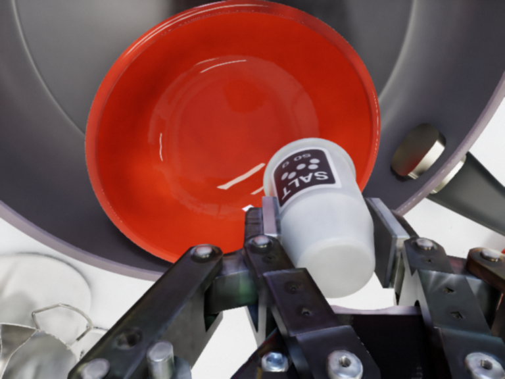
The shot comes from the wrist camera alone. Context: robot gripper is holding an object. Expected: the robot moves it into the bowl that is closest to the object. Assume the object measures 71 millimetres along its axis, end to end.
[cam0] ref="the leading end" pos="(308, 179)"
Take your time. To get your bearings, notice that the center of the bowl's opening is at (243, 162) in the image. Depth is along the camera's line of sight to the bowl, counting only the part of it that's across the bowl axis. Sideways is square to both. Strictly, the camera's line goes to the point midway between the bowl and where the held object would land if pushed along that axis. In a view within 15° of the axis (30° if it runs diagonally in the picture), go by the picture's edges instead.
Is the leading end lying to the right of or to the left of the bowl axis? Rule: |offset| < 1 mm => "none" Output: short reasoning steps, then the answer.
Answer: Leading end at (308, 179), bowl at (243, 162)
Gap along the axis ≈ 25.7 mm
Pushed straight in, it lands at (294, 156)
Its miss has a component of 47.8 px right
Scale that way ≈ 1.79 px/mm
Offset = 47.8 / 1.79 = 26.7 mm
Answer: Right
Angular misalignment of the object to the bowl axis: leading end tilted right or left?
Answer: Right
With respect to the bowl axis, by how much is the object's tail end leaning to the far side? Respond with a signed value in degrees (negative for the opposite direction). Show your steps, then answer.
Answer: Leading end at (308, 179)
50 mm back along its center line: (326, 237)
If it were straight, that would be at (348, 242)
The difference has a component of 12.8 px to the near side
At about 1.78 px/mm, that's 12.8 / 1.78 = 7.2 mm
Its tail end leans asin(7.2 / 50) = 8° that way, so its leading end points to the far side
Answer: -8
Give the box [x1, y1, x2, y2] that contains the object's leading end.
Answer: [263, 136, 353, 217]
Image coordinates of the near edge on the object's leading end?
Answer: (291, 141)
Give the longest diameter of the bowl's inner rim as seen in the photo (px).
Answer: 281
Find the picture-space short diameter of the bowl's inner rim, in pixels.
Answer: 249
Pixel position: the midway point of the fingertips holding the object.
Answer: (316, 215)
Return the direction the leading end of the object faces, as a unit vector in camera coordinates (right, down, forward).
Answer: [-0.01, -0.47, 0.88]
